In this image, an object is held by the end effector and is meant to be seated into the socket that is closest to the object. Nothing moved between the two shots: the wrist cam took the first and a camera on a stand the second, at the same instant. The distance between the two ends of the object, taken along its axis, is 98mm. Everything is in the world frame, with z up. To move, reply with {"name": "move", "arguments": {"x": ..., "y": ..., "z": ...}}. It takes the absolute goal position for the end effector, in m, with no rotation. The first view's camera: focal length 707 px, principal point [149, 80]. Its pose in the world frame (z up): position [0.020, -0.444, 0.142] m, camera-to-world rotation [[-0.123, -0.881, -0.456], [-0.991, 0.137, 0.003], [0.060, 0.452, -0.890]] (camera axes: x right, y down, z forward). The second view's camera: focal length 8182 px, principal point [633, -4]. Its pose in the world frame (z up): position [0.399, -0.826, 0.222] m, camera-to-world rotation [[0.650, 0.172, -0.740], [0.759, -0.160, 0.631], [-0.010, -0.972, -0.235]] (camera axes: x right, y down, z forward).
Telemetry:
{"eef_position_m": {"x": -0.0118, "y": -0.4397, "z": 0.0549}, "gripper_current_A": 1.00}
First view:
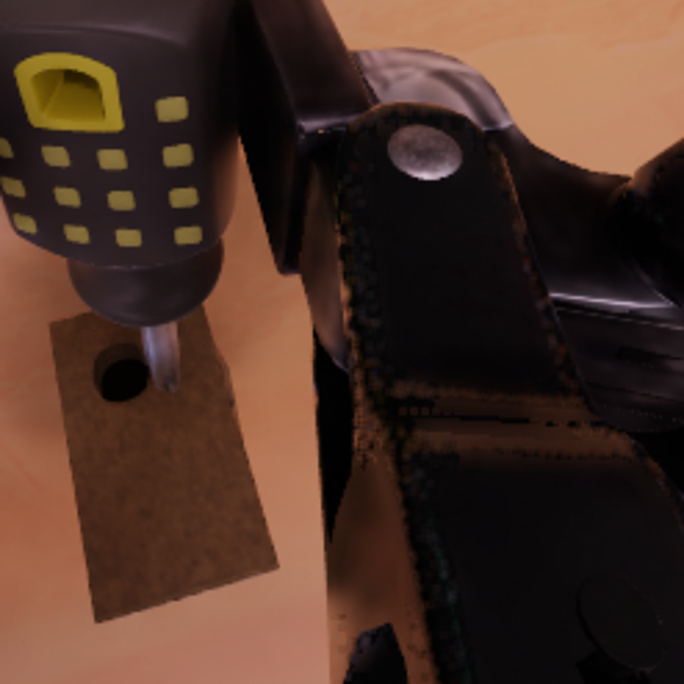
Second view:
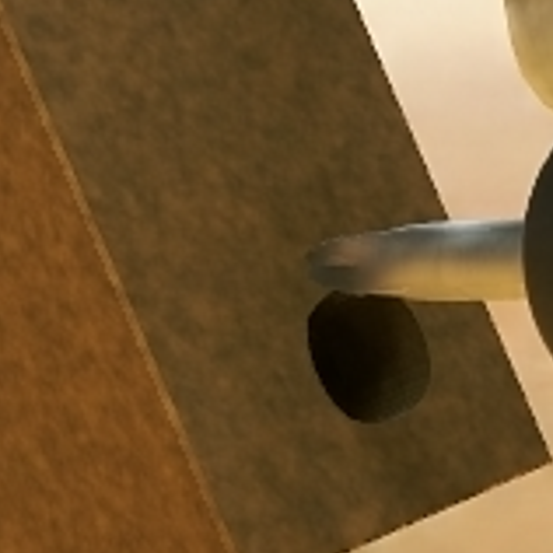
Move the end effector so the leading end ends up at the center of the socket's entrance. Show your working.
Now at {"x": -0.0118, "y": -0.4397, "z": 0.0549}
Move by {"x": -0.0063, "y": 0.0100, "z": -0.0105}
x: -0.0118 - 0.0063 = -0.0181
y: -0.4397 + 0.0100 = -0.4297
z: 0.0549 - 0.0105 = 0.0444
Answer: {"name": "move", "arguments": {"x": -0.0181, "y": -0.4297, "z": 0.0444}}
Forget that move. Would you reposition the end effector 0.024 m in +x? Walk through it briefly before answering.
Now at {"x": -0.0118, "y": -0.4397, "z": 0.0549}
Move by {"x": 0.0240, "y": 0.0000, "z": 0.0000}
x: -0.0118 + 0.0240 = 0.0122
y: -0.4397 + 0.0000 = -0.4397
z: 0.0549 + 0.0000 = 0.0549
Answer: {"name": "move", "arguments": {"x": 0.0122, "y": -0.4397, "z": 0.0549}}
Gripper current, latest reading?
1.00 A
